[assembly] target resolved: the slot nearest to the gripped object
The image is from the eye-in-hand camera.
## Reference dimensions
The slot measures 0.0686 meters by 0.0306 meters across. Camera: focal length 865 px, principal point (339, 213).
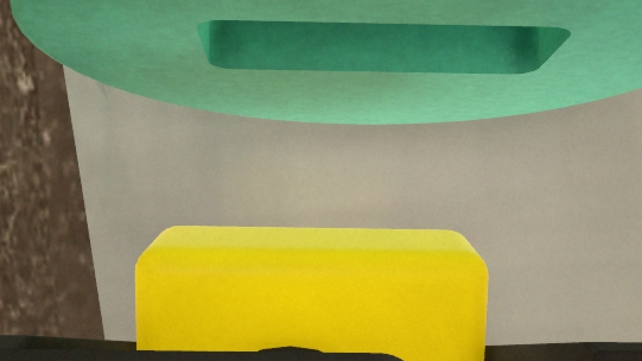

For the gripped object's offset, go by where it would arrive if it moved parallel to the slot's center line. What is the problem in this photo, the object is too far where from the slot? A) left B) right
A

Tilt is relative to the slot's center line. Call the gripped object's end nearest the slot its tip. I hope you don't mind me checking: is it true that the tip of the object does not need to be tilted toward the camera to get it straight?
Yes

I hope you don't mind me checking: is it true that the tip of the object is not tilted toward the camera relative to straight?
No

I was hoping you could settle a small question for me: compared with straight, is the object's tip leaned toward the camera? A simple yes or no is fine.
Yes

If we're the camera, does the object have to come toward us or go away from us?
toward us

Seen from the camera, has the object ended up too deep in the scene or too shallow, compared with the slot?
Too deep
